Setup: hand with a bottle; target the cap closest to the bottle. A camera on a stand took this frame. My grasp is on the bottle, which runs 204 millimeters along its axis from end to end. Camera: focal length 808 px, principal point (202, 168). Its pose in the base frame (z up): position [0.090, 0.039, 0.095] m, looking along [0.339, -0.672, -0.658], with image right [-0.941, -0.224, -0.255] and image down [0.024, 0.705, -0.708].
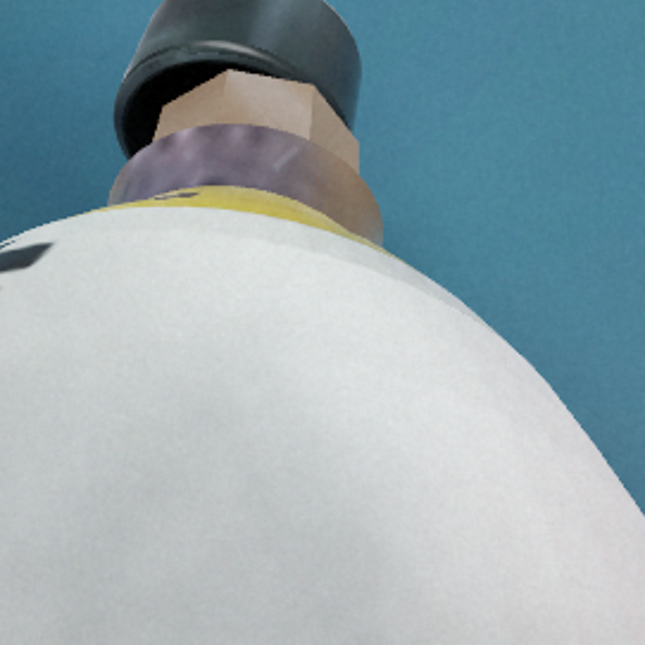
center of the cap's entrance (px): (226, 147)
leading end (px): (254, 154)
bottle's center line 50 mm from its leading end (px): (189, 596)
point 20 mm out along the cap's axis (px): (188, 276)
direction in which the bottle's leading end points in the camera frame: [0.14, -0.65, 0.74]
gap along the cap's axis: 0.0020 m
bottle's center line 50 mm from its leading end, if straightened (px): (135, 604)
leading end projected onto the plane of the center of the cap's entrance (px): (257, 143)
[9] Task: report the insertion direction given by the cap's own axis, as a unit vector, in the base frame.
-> [0.00, -1.00, 0.00]
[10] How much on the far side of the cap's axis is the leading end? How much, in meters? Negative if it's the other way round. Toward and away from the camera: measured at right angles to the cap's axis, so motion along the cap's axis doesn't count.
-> -0.0020
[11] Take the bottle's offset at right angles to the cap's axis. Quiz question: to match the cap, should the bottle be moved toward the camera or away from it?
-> Away from it
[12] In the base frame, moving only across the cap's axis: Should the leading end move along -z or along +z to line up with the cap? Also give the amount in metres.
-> -z, 0.0004 m
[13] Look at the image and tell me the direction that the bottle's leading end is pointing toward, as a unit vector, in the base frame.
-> [0.10, -0.99, -0.06]
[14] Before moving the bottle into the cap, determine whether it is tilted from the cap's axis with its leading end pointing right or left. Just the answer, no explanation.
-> left
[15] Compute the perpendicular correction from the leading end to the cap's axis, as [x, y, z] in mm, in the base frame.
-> [3.9, 0.0, -0.4]
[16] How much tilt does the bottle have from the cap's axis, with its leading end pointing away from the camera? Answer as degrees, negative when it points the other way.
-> 6
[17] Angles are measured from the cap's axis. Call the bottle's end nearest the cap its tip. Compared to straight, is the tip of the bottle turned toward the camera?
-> No
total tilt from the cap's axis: 7°
